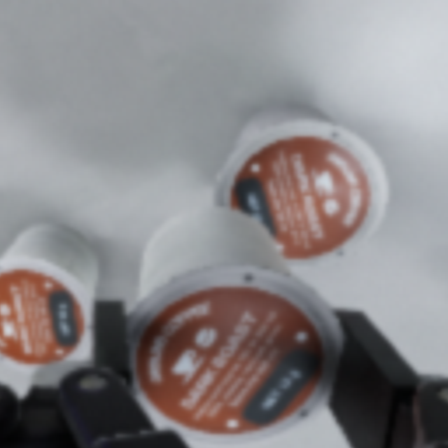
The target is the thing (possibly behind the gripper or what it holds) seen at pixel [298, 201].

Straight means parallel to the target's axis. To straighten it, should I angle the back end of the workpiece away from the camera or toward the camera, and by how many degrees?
Toward the camera, 2 degrees
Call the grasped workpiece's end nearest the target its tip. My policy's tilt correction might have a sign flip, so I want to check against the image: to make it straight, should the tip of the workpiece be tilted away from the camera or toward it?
The tip should be tilted away from the camera.
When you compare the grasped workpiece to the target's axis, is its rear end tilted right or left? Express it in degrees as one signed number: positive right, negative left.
6
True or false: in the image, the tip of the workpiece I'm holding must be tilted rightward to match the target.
True
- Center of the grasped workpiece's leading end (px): (209, 265)
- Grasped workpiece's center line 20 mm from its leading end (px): (216, 304)
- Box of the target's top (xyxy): [225, 132, 375, 264]
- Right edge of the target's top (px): (376, 194)
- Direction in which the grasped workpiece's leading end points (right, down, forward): [0.10, -0.46, 0.88]
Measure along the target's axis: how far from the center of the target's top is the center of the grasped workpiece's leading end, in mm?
Can't tell exactly from this far: about 19 to 43 mm. A closer look would settle it.
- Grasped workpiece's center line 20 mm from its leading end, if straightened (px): (207, 302)
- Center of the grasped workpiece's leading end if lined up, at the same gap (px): (309, 248)
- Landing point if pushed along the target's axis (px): (211, 217)
